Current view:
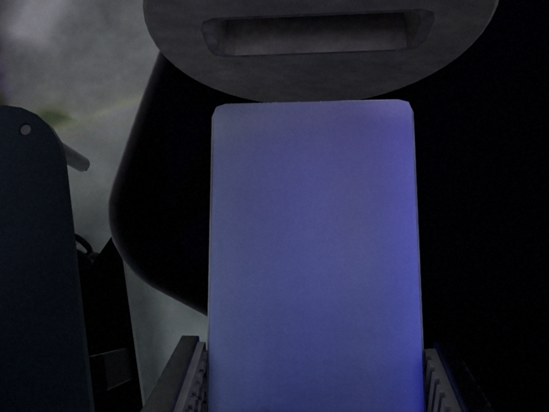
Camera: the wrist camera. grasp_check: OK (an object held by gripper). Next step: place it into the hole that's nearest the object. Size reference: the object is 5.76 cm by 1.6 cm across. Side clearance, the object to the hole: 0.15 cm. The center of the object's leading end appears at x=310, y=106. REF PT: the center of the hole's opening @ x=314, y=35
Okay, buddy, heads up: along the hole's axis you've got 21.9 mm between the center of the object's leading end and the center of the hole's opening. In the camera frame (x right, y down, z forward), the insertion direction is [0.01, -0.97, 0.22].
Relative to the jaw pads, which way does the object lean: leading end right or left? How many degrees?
1° left
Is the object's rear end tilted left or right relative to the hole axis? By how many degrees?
0°
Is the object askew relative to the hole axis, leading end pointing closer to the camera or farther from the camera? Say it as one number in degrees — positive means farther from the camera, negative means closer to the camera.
-5
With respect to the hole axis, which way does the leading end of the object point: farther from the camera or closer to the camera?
closer
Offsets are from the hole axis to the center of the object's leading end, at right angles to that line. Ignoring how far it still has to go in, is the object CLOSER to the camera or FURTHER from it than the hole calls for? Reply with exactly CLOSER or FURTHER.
FURTHER
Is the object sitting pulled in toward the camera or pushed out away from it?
Pushed out away from the camera, 2.3 mm.
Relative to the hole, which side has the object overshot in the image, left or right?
Left
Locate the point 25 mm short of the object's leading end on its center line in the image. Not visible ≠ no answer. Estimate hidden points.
x=311, y=189
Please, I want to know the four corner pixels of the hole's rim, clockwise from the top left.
x=209, y=20, x=425, y=11, x=409, y=48, x=221, y=55
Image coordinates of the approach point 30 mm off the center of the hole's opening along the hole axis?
x=316, y=128
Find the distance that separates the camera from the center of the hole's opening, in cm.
14.3 cm
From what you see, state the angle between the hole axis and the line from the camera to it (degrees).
57
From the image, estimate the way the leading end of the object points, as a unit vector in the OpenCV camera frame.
[0.00, -0.99, 0.13]
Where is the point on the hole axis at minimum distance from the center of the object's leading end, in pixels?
x=316, y=102
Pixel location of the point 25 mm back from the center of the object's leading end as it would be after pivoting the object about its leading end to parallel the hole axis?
x=311, y=187
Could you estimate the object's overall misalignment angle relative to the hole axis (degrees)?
5
